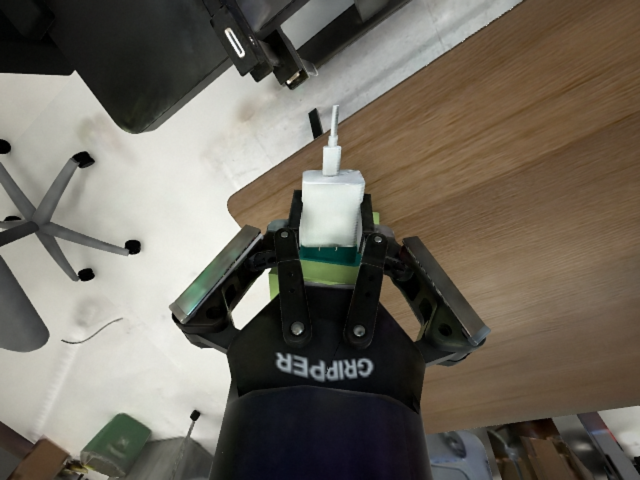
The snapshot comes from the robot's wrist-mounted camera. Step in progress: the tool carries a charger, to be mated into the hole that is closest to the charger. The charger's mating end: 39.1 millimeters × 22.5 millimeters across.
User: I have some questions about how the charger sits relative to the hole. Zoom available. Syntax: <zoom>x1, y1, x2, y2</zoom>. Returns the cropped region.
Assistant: <zoom>180, 40, 450, 310</zoom>
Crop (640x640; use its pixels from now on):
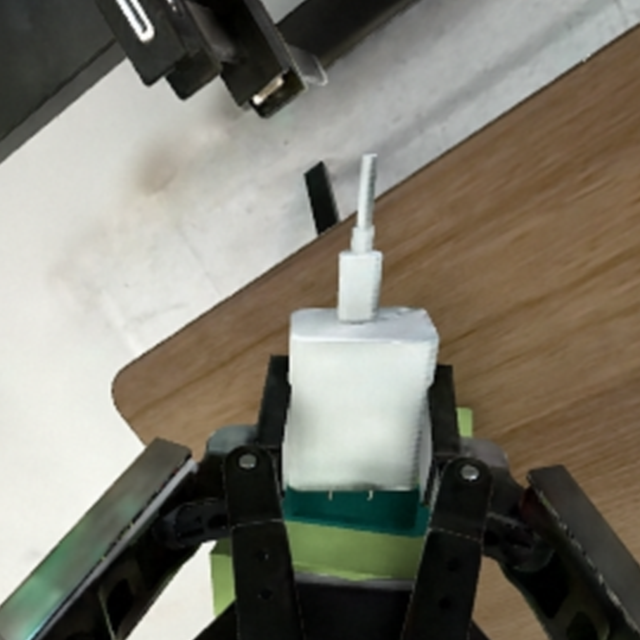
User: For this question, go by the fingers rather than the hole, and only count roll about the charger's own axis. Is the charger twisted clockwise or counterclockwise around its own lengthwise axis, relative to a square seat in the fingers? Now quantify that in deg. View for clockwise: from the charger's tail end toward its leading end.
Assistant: 8° counterclockwise
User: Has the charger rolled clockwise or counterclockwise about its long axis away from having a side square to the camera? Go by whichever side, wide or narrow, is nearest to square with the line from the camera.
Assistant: counterclockwise
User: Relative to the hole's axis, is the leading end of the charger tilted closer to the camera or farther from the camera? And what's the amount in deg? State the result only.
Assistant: 5° farther
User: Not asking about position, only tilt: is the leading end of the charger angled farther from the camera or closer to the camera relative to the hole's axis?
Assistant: farther
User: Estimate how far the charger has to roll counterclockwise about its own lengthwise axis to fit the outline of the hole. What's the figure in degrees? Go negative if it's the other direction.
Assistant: -16
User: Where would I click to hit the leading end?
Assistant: [349, 494]
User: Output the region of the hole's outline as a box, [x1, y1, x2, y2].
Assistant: [271, 473, 420, 532]
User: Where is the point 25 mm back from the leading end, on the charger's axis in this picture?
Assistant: [354, 425]
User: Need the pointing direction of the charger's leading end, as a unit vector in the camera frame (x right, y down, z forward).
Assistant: [-0.04, 0.83, 0.56]
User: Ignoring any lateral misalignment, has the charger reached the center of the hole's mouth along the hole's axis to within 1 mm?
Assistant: yes
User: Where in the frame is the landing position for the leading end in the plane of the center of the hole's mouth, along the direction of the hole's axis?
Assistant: [349, 496]
